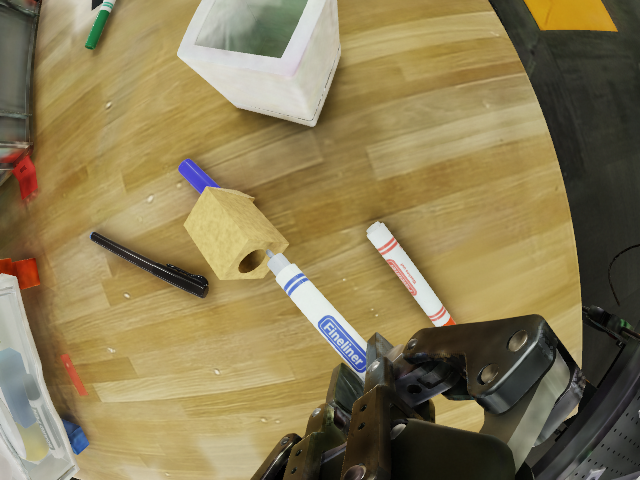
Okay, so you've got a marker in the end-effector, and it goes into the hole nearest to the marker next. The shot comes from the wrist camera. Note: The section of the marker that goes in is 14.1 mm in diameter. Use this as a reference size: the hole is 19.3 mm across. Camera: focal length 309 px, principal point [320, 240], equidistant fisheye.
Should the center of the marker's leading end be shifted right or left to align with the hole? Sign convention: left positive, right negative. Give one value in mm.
10.7

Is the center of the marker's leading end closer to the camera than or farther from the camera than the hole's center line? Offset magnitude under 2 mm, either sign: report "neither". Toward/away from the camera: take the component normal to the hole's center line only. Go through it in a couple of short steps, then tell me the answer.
Leading end at [266, 250], hole at [252, 261]
Gap along the axis ≈ 0.9 mm
Pushed straight in, it lands at [265, 249]
Its miss has a component of 0.9 px closer to the camera
Scale that way ≈ 0.82 px/mm
Offset = 0.9 / 0.82 = 1.1 mm
Answer: neither

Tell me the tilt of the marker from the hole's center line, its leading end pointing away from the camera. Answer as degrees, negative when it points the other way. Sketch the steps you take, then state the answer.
If it were straight, the marker would be seen about 62° from end-on
It's seen about 65° from end-on
Its rear end leans 65 - 62 = 3° farther from the camera, so its leading end points closer to the camera
Answer: -3

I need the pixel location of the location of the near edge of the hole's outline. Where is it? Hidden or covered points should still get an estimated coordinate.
[246, 255]

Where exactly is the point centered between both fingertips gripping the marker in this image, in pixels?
[370, 363]

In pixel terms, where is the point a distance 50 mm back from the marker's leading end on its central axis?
[323, 315]

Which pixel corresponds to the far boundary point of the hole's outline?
[257, 267]

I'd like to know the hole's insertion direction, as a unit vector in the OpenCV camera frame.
[-0.65, -0.65, 0.39]

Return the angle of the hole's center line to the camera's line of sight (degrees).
61°

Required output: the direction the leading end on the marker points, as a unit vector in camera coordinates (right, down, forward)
[-0.65, -0.68, 0.33]

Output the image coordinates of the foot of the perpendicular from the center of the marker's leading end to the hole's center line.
[253, 262]

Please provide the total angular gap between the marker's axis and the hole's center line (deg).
4°
